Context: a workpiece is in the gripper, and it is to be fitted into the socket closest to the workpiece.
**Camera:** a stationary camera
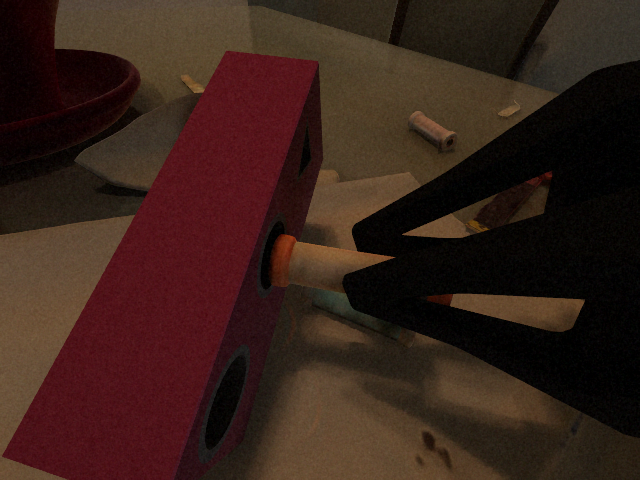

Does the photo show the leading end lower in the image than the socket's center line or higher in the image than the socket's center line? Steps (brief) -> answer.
Leading end at [275, 259], socket at [273, 255]
Gap along the axis ≈ 0.6 mm
Pushed straight in, it lands at [274, 258]
Its miss has a component of 3.7 px down in the image
Scale that way ≈ 2.84 px/mm
Offset = 3.7 / 2.84 = 1.3 mm
Answer: lower
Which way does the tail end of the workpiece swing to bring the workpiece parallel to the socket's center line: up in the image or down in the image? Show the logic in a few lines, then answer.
Leading end at [275, 259]
20 mm back along its center line: [331, 268]
If it were straight, that would be at [330, 270]
The difference has a component of 2.5 px up in the image
At about 2.89 px/mm, that's 2.5 / 2.89 = 0.9 mm
Its tail end leans asin(0.9 / 20) = 3° that way, so its leading end points down in the image
Answer: down
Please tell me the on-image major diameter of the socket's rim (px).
70 px
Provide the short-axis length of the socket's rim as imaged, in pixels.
19 px
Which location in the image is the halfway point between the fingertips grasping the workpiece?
[351, 266]
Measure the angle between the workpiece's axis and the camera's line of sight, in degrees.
74°
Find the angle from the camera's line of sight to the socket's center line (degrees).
74°
